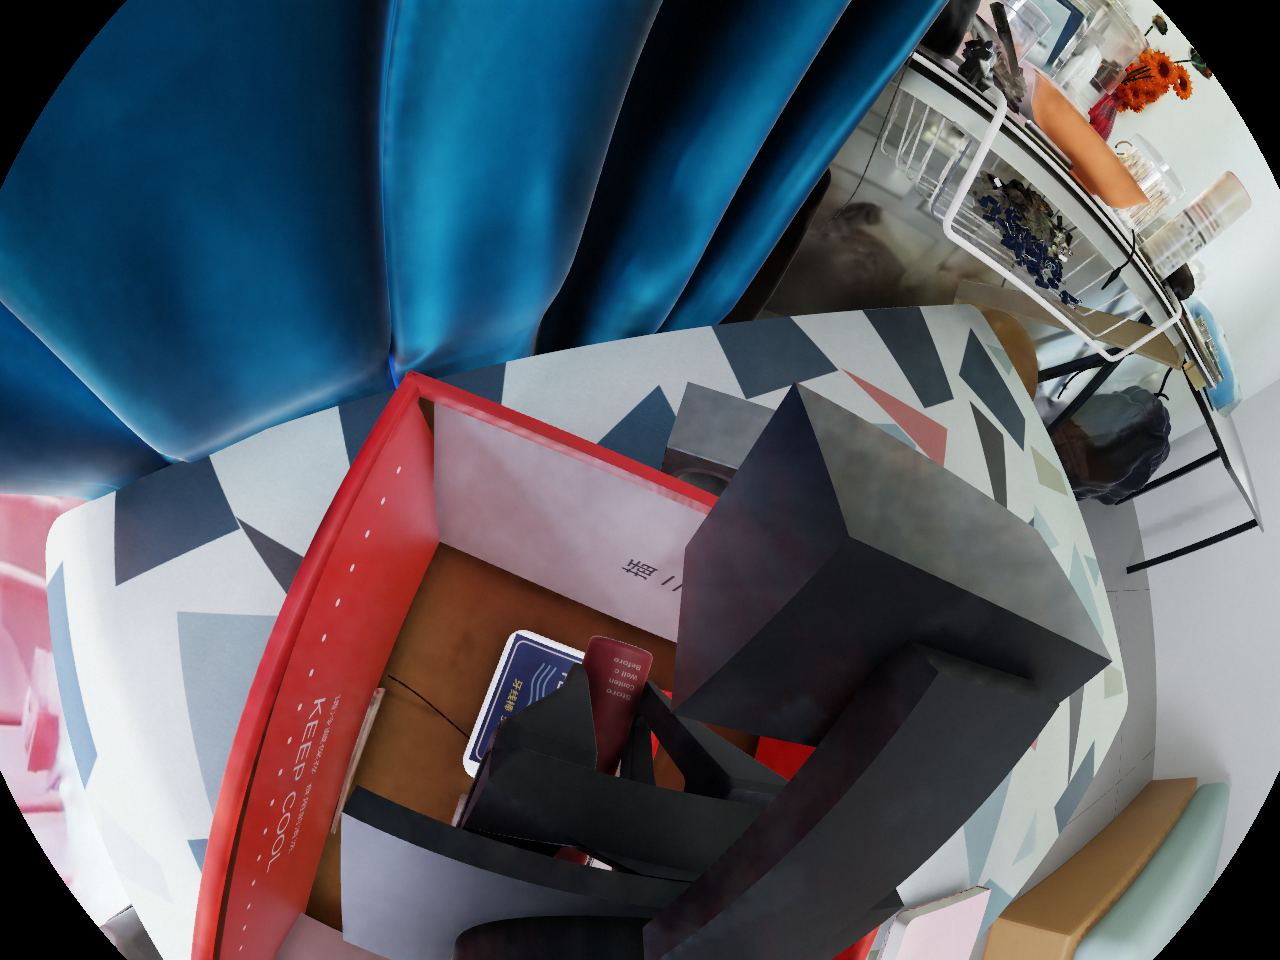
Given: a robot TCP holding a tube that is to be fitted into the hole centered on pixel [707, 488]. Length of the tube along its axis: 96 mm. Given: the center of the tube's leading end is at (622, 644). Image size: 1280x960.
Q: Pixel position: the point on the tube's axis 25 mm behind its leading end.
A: (600, 712)
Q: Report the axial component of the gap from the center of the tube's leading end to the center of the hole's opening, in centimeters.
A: 7.57 cm
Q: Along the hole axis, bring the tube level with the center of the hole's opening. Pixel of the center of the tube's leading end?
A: (682, 458)
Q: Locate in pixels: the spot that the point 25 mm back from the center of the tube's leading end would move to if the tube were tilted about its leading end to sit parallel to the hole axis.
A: (600, 712)
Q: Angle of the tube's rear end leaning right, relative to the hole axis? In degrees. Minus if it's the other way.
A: 0
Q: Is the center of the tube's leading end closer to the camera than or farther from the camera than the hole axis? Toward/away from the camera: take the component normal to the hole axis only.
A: closer
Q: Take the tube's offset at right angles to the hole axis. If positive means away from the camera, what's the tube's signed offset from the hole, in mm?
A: -19.6 mm
